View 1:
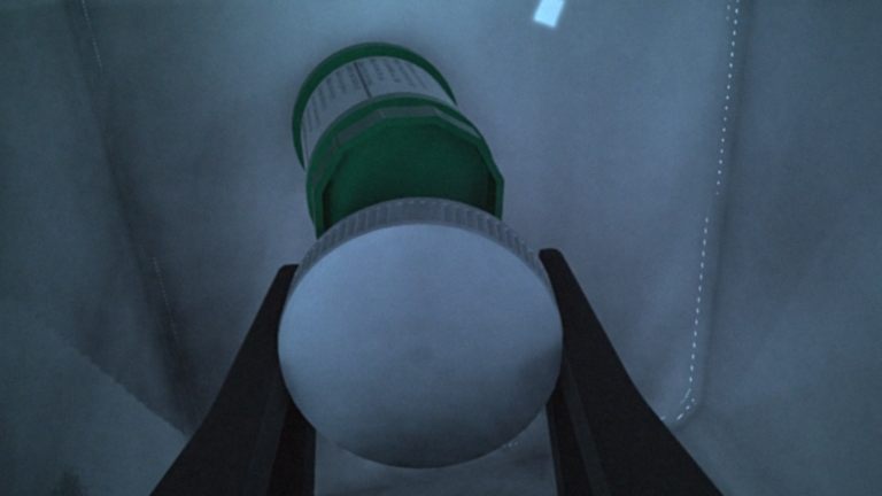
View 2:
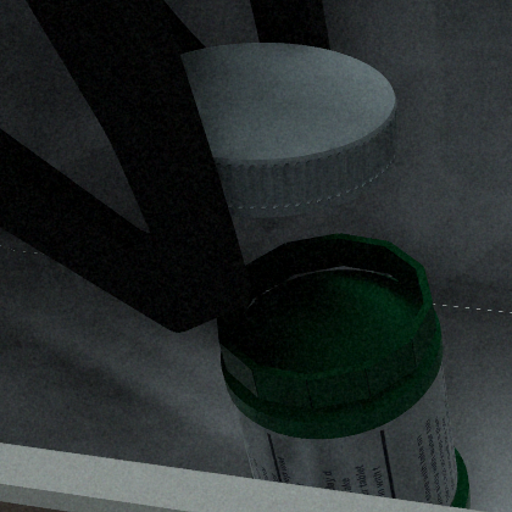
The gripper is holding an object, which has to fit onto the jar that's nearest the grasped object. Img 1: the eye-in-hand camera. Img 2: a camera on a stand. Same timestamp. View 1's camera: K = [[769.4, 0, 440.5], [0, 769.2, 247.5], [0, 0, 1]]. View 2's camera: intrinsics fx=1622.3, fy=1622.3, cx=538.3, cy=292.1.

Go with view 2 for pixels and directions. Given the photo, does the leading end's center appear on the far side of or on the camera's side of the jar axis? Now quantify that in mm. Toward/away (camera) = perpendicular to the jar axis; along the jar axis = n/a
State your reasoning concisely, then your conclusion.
View 2: leading end at (262, 150), jar at (323, 303)
View 1: leading end at (421, 324), jar at (411, 209)
Let g be the gap along the axis, d the offset away from view 2's camera, and s the offset to the right in view 2
s ≈ -4.5 mm
In view 2 it looks 24.6 mm out along the axis: 0.76 g + 0.65 d + 0.01 s = 24.6
In view 1 it looks -5.4 mm across the axis (right is positive): -0.98 d - 0.18 s = -5.4
Solving: g = 27.0 mm, d = 6.3 mm
Final answer: 6.3 mm to the far side

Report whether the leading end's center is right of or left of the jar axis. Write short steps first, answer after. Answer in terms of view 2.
Leading end at (262, 150), jar at (323, 303)
Gap along the axis ≈ 27.1 mm
Pushed straight on, it lands at (291, 284)
Its miss has a component of 27.9 px left
Scale that way ≈ 6.23 px/mm
Offset = 27.9 / 6.23 = 4.5 mm
Final answer: left

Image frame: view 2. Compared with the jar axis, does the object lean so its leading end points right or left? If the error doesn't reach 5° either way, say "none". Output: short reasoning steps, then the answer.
Leading end at (262, 150)
10 mm back along its center line: (260, 91)
If it were straight, that would be at (251, 96)
The difference has a component of 9.9 px right
At about 6.8 px/mm, that's 9.9 / 6.8 = 1.5 mm
Its tail end leans asin(1.5 / 10) = 9° that way, so its leading end points left
Final answer: left

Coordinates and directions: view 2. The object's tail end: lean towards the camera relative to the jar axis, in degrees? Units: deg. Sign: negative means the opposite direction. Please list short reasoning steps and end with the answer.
Leading end at (262, 150)
10 mm back along its center line: (260, 91)
If it were straight, that would be at (251, 96)
The difference has a component of 4.9 px away from the camera
At about 3.73 px/mm, that's 4.9 / 3.73 = 1.3 mm
Its tail end leans asin(1.3 / 10) = 7° that way, so its leading end points towards the camera
Final answer: -7

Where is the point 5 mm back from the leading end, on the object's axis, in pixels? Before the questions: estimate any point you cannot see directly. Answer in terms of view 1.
(421, 340)

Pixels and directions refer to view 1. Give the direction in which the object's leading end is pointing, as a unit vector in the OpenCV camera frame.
[-0.02, -0.40, 0.92]

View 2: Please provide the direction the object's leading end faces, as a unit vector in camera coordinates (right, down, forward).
[-0.05, 0.84, 0.53]

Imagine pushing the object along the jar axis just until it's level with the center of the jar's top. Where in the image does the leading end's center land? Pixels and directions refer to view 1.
(394, 245)

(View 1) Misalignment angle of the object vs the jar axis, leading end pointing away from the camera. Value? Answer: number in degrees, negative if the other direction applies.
7

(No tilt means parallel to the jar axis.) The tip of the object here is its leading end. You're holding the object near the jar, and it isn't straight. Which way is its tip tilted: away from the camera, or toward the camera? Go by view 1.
away

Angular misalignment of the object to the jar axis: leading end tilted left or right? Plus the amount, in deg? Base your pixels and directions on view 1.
9° right
